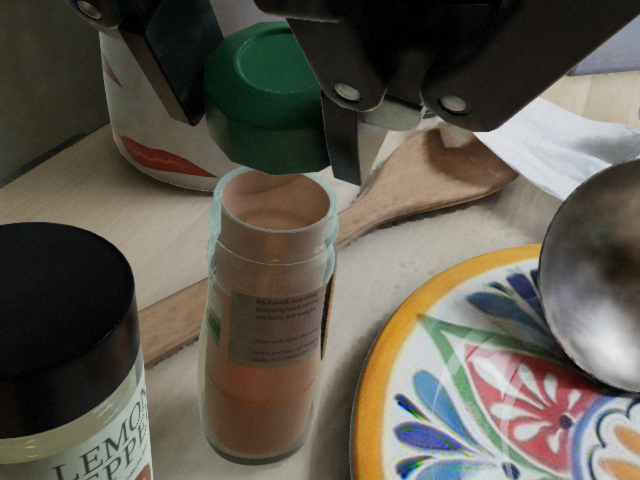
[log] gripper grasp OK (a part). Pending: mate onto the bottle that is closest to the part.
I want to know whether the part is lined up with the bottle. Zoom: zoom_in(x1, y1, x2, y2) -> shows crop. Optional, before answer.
zoom_in(150, 0, 490, 340)
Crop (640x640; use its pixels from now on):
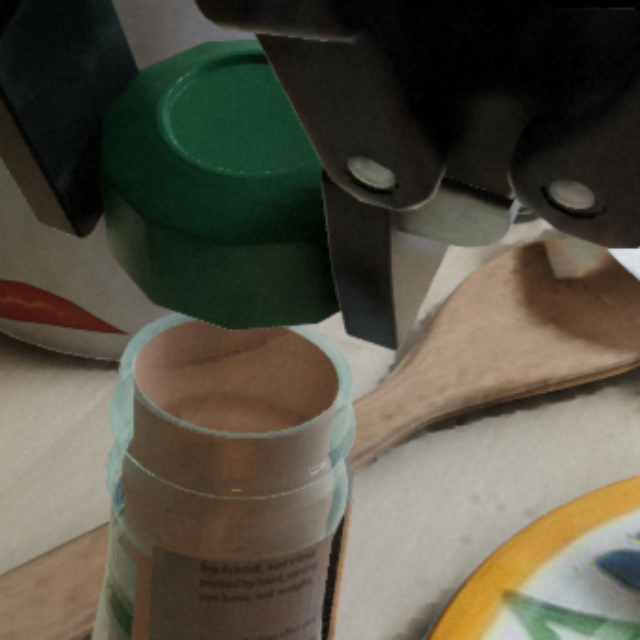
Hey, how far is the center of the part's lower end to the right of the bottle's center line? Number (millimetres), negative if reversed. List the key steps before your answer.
Lower end at (260, 217), bottle at (238, 367)
Gap along the axis ≈ 26.5 mm
Pushed straight on, it lands at (244, 378)
Its miss has a component of 7.8 px to the right
Scale that way ≈ 6.77 px/mm
Offset = 7.8 / 6.77 = 1.2 mm
=> 1.2
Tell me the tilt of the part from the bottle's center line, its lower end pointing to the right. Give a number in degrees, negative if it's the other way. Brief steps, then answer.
Lower end at (260, 217)
10 mm back along its center line: (258, 158)
If it were straight, that would be at (266, 148)
The difference has a component of 7.5 px to the left
At about 7.84 px/mm, that's 7.5 / 7.84 = 1.0 mm
Its top leans asin(1.0 / 10) = 6° that way, so its lower end points to the right
=> 6
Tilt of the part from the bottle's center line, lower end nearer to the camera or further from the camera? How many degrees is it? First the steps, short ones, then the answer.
If it were straight, the part would be seen about 62° from end-on
It's seen about 47° from end-on
Its top leans 62 - 47 = 15° nearer to the camera, so its lower end points further from the camera
=> further, 15°
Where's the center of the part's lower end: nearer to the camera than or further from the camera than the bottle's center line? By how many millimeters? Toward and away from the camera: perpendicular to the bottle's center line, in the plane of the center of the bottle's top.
nearer, 2.6 mm
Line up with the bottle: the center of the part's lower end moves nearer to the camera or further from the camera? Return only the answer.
further
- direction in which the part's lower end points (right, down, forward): [-0.01, 0.59, 0.80]
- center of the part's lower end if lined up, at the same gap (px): (252, 207)
